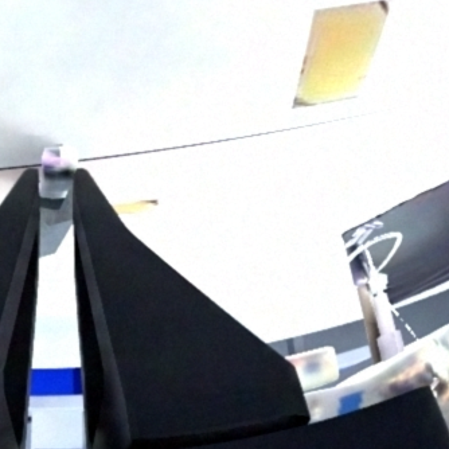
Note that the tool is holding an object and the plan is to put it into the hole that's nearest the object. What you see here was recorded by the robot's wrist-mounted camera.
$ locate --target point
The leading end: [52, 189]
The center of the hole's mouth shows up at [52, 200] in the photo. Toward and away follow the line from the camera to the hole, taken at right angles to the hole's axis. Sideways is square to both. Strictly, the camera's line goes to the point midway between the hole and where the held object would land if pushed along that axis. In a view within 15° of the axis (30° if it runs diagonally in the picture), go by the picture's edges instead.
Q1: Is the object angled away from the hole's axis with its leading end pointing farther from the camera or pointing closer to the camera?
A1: Farther

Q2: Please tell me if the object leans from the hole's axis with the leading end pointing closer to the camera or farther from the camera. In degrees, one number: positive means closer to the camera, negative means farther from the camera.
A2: -16

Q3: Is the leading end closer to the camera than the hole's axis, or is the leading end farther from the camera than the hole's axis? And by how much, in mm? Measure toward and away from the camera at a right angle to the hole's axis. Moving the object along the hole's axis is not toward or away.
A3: Farther, 3 mm

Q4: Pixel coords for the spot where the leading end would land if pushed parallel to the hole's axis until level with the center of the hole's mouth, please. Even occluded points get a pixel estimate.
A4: [52, 191]

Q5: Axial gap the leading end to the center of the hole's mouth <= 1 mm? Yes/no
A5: Yes

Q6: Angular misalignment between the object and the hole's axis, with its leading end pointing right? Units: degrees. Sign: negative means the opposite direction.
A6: 3

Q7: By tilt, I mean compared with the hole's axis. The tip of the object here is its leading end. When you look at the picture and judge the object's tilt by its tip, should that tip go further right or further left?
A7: The tip should go further left.

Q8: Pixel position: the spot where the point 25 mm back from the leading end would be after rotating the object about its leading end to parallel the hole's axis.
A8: [76, 135]
